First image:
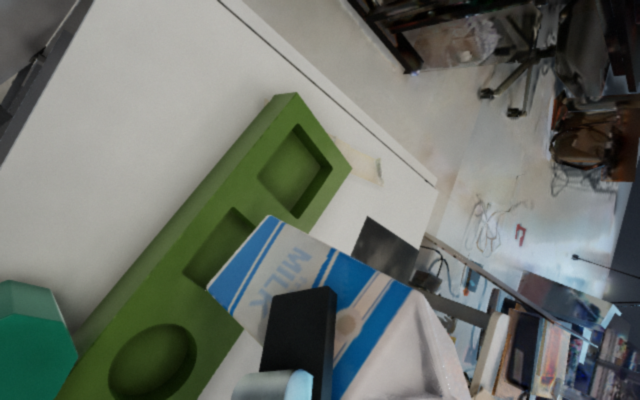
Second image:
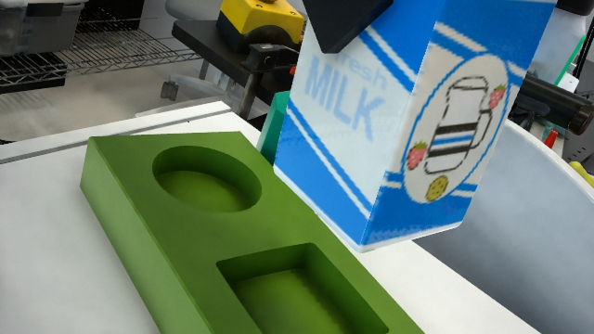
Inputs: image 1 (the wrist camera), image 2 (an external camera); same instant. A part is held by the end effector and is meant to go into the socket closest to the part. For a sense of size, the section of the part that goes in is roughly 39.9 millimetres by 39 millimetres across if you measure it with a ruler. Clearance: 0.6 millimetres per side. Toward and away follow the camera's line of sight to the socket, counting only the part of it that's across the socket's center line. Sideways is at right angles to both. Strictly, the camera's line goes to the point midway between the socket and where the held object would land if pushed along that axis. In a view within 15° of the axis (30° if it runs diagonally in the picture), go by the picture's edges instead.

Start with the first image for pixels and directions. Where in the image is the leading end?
(262, 271)

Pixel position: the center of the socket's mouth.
(233, 259)

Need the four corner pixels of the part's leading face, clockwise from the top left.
(267, 212), (309, 258), (257, 325), (203, 286)

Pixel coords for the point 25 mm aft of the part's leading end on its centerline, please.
(295, 296)

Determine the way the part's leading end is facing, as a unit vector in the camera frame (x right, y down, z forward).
[-0.64, -0.25, 0.72]

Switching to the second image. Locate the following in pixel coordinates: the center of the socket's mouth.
(302, 296)

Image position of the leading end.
(364, 200)

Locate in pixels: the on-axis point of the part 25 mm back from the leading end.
(390, 119)

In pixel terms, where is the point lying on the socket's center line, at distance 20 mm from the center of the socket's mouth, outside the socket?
(326, 246)

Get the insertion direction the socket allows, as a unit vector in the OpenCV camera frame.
[-0.33, 0.81, 0.48]

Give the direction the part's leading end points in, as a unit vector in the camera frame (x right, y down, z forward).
[-0.22, 0.86, 0.47]

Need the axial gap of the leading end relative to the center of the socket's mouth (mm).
35

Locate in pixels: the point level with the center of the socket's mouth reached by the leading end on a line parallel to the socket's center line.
(319, 291)

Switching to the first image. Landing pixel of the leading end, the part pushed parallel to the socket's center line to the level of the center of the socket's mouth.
(224, 252)

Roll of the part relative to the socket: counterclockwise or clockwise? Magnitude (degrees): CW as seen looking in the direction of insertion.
2° clockwise

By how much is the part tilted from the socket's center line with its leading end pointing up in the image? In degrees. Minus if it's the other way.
+6

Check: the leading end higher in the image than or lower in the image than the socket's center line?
Higher

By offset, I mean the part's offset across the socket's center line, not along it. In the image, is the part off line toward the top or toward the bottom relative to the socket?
Toward the top

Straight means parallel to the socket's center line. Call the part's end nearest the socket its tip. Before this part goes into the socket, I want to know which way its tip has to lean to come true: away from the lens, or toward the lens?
Away from the lens

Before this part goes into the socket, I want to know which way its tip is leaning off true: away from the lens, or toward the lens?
Toward the lens

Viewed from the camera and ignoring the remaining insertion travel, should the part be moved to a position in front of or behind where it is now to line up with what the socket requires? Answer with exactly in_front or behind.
behind

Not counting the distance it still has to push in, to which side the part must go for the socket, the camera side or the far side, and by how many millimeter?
To the far side, 7 mm.

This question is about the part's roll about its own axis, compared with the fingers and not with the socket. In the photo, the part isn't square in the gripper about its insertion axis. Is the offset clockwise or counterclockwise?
Clockwise
